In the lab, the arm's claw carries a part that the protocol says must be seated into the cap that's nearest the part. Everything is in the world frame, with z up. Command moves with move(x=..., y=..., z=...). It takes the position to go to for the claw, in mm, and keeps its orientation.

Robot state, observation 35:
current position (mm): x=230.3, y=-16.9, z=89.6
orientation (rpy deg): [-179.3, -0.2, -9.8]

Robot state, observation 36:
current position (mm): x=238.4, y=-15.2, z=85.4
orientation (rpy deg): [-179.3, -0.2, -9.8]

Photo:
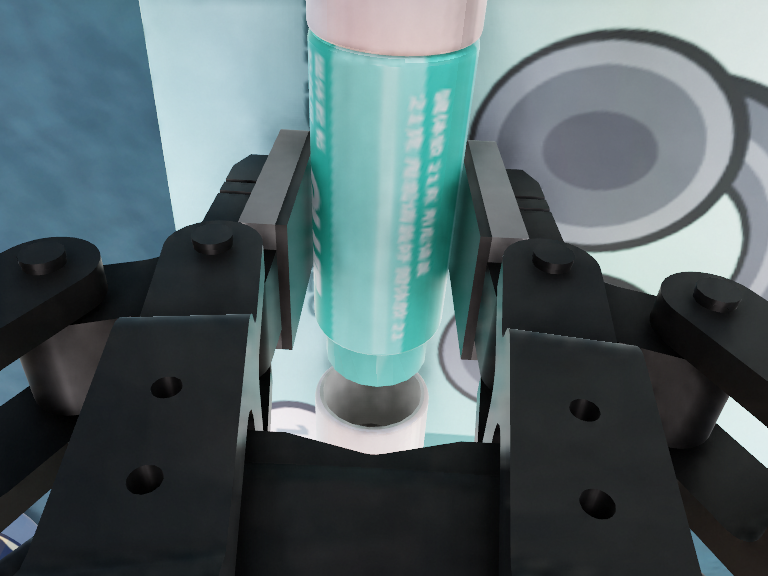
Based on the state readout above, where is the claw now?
x=238.4, y=-15.2, z=85.4

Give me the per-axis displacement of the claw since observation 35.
x=8.1, y=1.7, z=-4.2

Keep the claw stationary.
move(x=238.4, y=-15.2, z=85.4)
